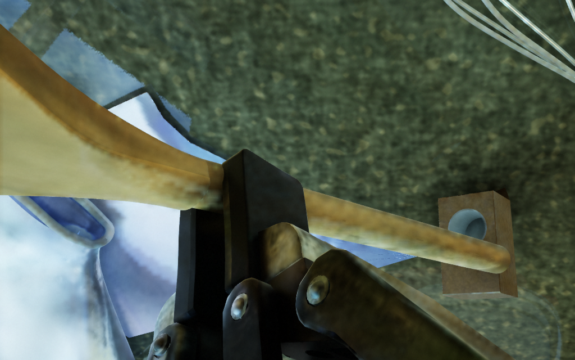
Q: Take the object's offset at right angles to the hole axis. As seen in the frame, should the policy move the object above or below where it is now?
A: Above
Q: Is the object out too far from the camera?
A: No
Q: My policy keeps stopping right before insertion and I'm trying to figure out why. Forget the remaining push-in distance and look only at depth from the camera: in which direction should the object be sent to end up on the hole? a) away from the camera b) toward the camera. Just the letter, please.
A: a
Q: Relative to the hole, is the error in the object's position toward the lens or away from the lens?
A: Toward the lens
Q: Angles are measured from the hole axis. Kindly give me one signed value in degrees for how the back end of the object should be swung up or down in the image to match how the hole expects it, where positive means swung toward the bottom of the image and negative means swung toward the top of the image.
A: -2°
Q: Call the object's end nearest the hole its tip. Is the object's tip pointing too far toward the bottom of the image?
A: No
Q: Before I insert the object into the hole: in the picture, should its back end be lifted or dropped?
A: Lifted
